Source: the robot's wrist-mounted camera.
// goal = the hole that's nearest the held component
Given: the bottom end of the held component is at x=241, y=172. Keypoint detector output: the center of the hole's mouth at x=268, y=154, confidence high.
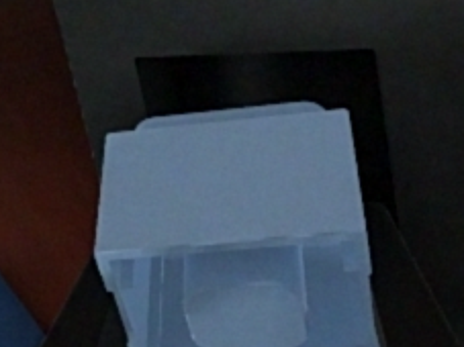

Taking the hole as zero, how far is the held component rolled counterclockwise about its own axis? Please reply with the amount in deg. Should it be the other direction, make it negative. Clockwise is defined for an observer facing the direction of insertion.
-2
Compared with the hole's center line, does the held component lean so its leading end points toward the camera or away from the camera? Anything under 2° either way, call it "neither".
toward
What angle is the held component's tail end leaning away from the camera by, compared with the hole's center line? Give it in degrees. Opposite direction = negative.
9
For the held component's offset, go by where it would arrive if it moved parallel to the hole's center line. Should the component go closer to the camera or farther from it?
Closer
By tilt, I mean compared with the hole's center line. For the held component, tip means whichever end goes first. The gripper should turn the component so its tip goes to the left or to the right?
So the tip goes to the right.
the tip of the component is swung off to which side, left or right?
left
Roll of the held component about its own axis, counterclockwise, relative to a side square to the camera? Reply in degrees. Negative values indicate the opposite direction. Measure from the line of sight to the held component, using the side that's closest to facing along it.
7
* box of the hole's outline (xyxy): [133, 48, 402, 250]
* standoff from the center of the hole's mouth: 4.6 mm
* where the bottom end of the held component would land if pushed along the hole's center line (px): x=246, y=152
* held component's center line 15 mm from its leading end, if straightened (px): x=220, y=243
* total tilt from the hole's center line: 16°
